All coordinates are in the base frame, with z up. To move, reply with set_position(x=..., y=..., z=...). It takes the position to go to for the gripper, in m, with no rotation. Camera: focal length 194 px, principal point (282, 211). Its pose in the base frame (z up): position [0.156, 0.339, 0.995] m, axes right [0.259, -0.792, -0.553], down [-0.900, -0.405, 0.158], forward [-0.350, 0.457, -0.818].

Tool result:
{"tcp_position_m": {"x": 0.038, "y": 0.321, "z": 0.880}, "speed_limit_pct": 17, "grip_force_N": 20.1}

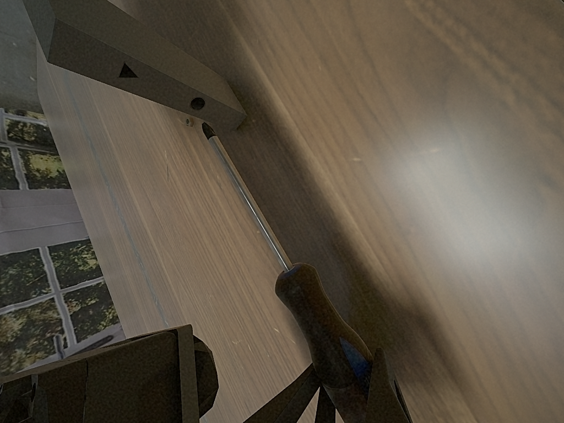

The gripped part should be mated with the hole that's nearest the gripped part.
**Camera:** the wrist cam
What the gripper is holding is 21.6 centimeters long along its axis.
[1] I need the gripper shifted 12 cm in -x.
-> set_position(x=-0.082, y=0.321, z=0.880)
